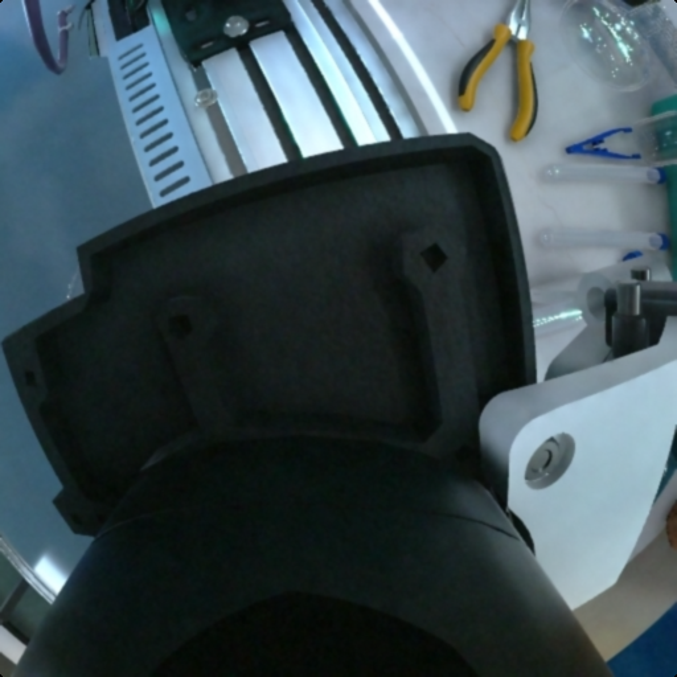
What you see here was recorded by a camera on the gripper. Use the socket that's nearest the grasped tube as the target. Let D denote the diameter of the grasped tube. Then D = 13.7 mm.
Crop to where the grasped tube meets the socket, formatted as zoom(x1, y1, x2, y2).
zoom(500, 240, 640, 380)
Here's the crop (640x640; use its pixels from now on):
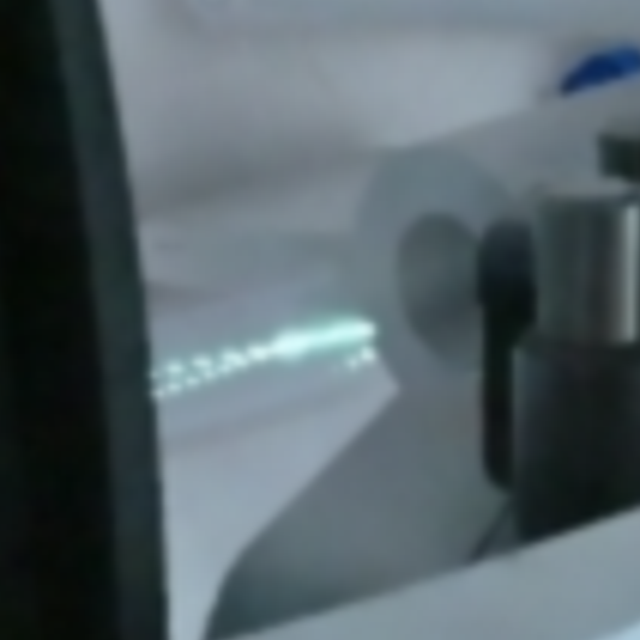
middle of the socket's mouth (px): (447, 288)
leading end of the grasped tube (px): (332, 332)
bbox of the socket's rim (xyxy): [395, 212, 501, 363]
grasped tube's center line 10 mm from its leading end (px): (256, 355)
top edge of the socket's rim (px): (421, 215)
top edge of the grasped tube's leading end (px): (312, 264)
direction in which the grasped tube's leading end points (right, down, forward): [0.97, -0.23, -0.07]
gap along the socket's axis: 20 mm
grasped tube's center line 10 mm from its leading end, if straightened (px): (263, 359)
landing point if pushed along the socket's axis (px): (453, 285)

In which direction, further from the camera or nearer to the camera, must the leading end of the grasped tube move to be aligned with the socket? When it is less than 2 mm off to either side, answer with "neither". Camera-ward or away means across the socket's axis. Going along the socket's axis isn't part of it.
neither

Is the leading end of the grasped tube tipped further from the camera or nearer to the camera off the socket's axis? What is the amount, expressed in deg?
5.1° nearer

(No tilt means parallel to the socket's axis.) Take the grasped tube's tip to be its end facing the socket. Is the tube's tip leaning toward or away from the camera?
It's leaning toward the camera.

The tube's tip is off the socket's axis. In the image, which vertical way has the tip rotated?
Down
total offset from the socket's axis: 1 mm
